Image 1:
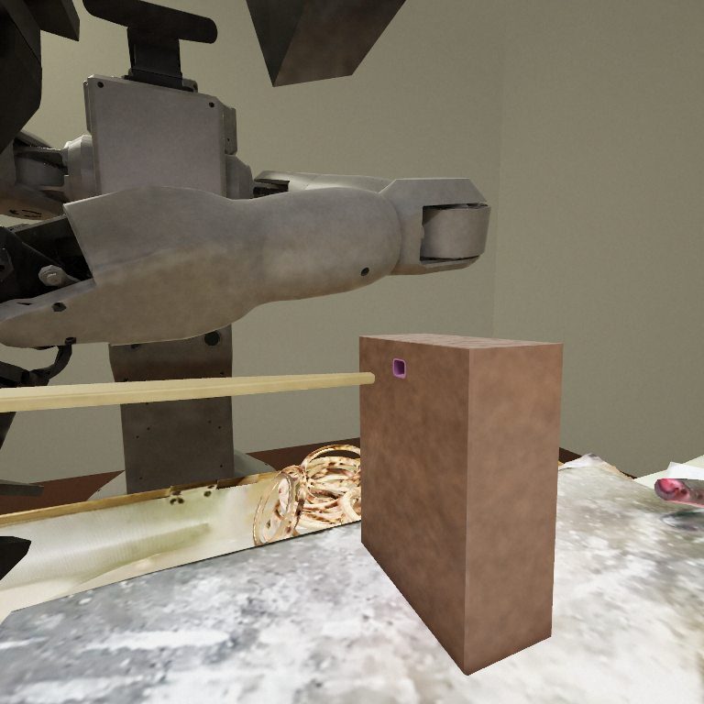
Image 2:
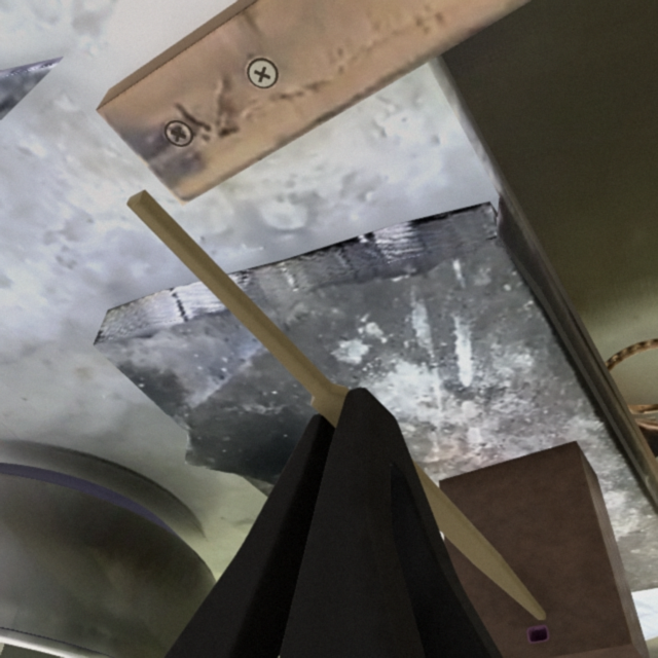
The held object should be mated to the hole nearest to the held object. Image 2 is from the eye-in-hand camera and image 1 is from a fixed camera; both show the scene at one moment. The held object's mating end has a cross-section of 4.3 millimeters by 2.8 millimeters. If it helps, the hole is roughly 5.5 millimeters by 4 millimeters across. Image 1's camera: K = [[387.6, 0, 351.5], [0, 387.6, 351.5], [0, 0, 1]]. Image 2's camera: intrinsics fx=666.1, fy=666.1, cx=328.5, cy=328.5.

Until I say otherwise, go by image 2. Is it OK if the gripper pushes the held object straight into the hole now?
Not yet. Twist the held object 7° counterclockwise, as seen from its rear end. Move the held object 3.9 mm left and 2.5 mm down in the image. Then guide it straight in.
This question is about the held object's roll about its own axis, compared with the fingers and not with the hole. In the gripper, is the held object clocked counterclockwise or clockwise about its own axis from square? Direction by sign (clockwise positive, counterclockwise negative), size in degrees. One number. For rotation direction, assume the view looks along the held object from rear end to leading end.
5
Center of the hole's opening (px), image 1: (399, 368)
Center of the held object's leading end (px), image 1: (372, 377)
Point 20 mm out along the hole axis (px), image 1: (326, 373)
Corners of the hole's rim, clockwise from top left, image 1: (393, 359), (404, 361), (404, 377), (393, 374)
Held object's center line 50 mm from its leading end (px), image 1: (161, 390)
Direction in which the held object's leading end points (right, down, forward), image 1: [0.92, -0.03, 0.39]
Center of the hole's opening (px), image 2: (537, 634)
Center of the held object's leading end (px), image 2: (541, 615)
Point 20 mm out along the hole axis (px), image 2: (513, 609)
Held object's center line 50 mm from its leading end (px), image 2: (474, 547)
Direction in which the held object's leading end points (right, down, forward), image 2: [0.53, 0.60, 0.60]
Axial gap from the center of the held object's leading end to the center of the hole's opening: 5.8 mm
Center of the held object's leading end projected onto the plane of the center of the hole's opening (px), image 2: (548, 622)
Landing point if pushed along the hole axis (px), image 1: (392, 376)
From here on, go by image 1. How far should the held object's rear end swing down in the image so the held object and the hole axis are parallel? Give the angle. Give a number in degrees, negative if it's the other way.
1
